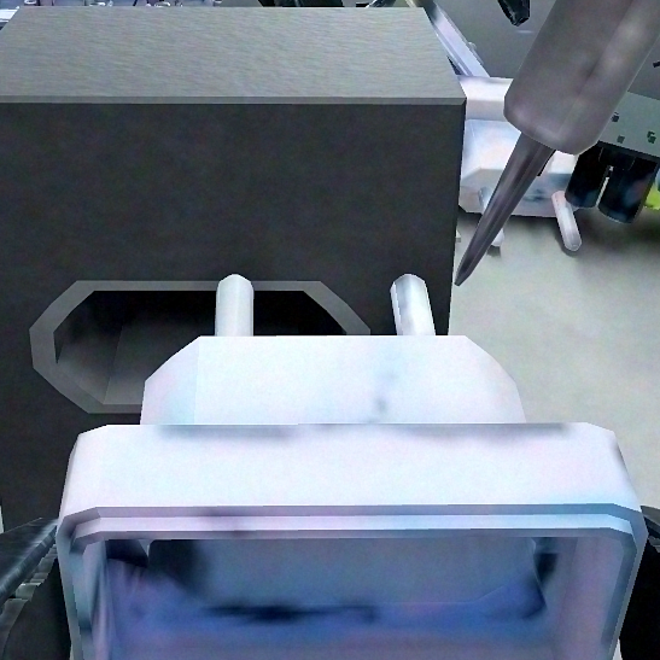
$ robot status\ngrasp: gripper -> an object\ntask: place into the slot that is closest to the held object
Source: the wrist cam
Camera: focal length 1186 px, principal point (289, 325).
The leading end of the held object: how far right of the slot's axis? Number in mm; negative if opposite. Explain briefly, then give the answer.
Leading end at (321, 281), slot at (200, 348)
Gap along the axis ≈ 13.6 mm
Pushed straight in, it lands at (317, 232)
Its miss has a component of 113.2 px right
Scale that way ≈ 8.14 px/mm
Offset = 113.2 / 8.14 = 13.9 mm
=> 13.9

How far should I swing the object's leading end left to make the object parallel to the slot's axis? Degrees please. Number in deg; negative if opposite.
-1

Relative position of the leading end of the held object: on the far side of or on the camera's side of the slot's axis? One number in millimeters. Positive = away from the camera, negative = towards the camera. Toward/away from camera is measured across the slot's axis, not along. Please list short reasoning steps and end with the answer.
Leading end at (321, 281), slot at (200, 348)
Gap along the axis ≈ 13.6 mm
Pushed straight in, it lands at (317, 232)
Its miss has a component of 119.8 px towards the camera
Scale that way ≈ 7.3 px/mm
Offset = 119.8 / 7.3 = 16.4 mm
=> -16.4

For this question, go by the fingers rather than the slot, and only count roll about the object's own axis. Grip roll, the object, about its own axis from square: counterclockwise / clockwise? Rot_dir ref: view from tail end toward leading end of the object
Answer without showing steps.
counterclockwise

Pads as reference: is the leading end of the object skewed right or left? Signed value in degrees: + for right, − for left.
-1

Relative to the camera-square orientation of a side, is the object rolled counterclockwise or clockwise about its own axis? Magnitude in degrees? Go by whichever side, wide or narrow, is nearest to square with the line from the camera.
clockwise, 5°

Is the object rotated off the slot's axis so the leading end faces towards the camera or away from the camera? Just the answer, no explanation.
towards

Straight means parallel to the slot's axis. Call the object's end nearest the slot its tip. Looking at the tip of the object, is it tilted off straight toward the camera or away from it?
Toward
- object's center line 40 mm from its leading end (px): (342, 560)
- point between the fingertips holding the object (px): (338, 526)
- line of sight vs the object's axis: 35°
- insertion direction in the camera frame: [-0.01, -0.47, 0.88]
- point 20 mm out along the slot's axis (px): (190, 436)
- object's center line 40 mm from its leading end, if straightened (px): (339, 498)
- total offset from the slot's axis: 21.5 mm
